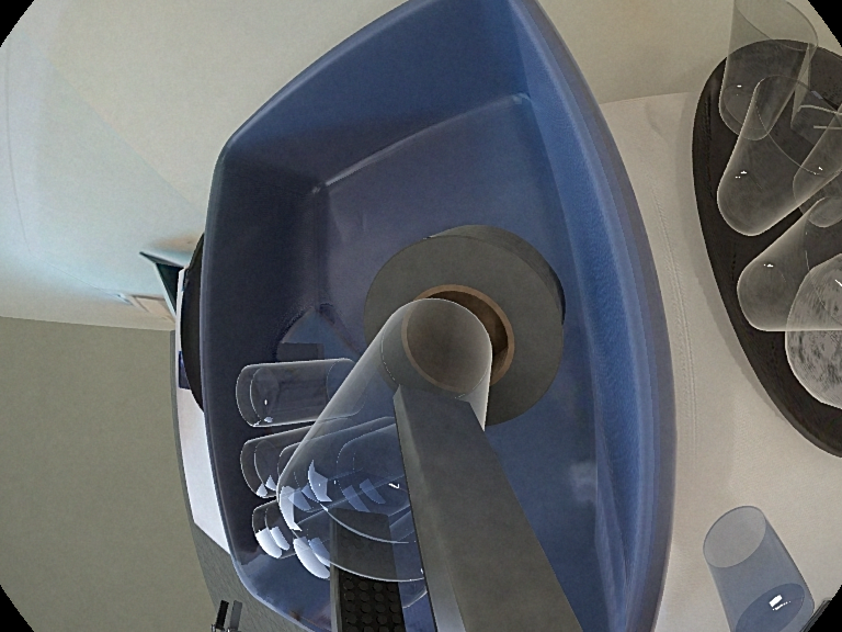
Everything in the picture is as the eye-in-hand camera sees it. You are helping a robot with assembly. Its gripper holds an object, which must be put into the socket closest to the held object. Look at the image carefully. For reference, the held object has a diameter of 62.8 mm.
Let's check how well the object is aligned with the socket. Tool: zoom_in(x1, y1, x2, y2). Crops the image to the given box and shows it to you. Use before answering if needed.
zoom_in(210, 210, 560, 560)
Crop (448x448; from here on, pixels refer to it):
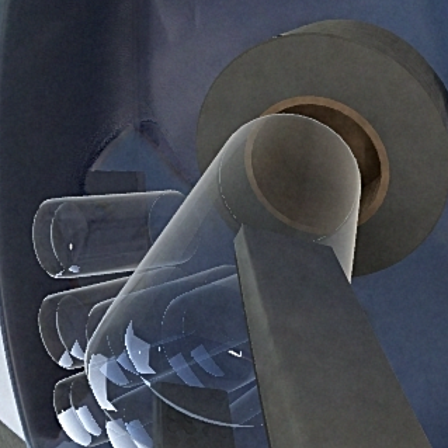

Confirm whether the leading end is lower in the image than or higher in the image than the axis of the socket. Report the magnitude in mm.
2.0 mm higher

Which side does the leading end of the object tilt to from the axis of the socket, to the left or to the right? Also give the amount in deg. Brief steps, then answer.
Leading end at x=287, y=183
50 mm back along its center line: x=264, y=243
If it were straight, that would be at x=238, y=246
The difference has a component of 25.1 px to the right
At about 2.83 px/mm, that's 25.1 / 2.83 = 8.9 mm
Its rear end leans asin(8.9 / 50) = 10° that way, so its leading end points to the left
So: 10° left

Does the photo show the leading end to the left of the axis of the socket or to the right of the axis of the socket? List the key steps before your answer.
Leading end at x=287, y=183, socket at x=313, y=169
Gap along the axis ≈ 21.3 mm
Pushed straight in, it lands at x=302, y=163
Its miss has a component of 12.0 px to the left
Scale that way ≈ 2.05 px/mm
Offset = 12.0 / 2.05 = 5.9 mm
So: Left

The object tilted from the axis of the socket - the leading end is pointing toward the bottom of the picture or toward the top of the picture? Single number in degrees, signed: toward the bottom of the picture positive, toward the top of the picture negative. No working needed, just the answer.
3

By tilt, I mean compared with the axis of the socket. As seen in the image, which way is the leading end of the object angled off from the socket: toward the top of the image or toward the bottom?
bottom
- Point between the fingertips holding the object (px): x=228, y=328
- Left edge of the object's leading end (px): x=217, y=176
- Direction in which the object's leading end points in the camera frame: [0.19, -0.30, 0.93]
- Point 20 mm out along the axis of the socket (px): x=301, y=188
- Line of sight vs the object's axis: 25°
